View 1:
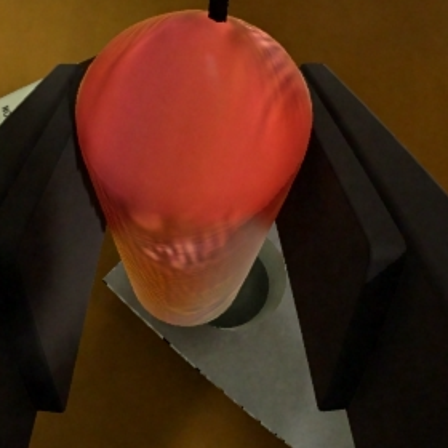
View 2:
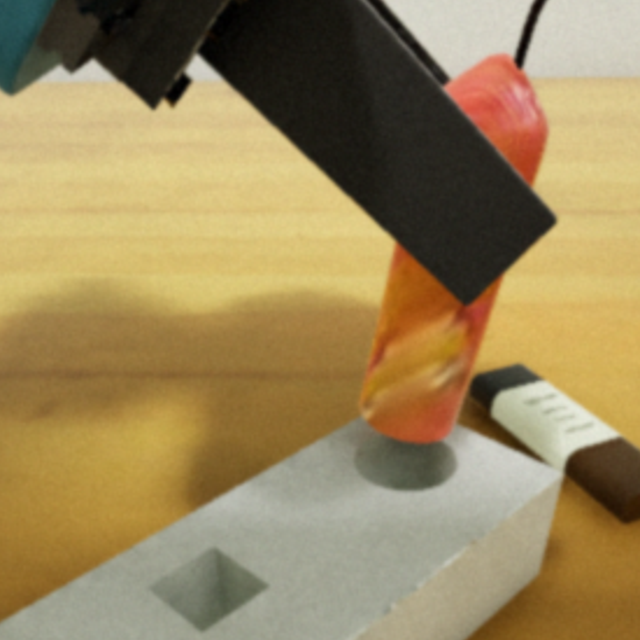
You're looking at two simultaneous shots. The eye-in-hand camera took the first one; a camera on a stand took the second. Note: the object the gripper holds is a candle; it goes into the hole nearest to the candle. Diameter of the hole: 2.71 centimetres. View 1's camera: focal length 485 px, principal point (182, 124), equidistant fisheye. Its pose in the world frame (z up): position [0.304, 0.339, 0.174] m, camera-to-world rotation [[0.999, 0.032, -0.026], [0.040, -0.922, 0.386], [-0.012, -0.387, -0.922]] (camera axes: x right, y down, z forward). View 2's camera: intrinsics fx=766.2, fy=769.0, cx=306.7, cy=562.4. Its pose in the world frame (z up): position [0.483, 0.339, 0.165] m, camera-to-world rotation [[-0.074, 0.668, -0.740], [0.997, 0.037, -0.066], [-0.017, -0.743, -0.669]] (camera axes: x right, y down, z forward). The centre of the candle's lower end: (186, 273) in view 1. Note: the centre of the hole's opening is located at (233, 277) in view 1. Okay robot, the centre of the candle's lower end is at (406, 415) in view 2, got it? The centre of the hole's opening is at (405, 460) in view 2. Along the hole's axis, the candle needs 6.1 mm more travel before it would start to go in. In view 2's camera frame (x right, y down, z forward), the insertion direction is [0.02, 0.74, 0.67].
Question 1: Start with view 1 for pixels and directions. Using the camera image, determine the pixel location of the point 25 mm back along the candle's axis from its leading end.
(186, 239)

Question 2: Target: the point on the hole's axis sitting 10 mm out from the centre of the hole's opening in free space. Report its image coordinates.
(237, 273)

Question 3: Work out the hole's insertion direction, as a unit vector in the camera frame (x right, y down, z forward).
[0.01, 0.39, 0.92]

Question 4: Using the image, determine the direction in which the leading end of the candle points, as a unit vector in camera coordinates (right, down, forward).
[0.00, 0.54, 0.84]

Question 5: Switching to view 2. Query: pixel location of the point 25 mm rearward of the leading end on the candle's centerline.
(431, 327)

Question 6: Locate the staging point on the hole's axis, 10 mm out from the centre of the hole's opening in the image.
(408, 426)

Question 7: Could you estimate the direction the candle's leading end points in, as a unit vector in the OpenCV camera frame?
[-0.15, 0.72, 0.67]

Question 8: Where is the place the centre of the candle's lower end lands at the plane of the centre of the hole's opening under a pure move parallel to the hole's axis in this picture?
(404, 435)

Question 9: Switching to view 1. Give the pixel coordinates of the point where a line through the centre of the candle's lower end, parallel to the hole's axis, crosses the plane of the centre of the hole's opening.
(186, 275)

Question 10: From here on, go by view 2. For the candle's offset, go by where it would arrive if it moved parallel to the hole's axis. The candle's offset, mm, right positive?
-0.6 mm

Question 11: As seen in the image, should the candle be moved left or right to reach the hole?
Right

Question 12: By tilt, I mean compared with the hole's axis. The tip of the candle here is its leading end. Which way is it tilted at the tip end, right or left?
left

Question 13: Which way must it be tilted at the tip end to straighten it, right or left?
right

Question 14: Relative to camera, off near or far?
Far

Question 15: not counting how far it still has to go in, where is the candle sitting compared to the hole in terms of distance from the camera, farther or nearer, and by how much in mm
farther, 11.9 mm

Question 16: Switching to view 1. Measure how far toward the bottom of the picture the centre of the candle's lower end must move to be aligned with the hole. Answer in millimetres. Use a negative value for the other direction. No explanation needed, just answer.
0.6

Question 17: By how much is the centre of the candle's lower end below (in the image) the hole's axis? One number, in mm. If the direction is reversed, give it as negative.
-0.6
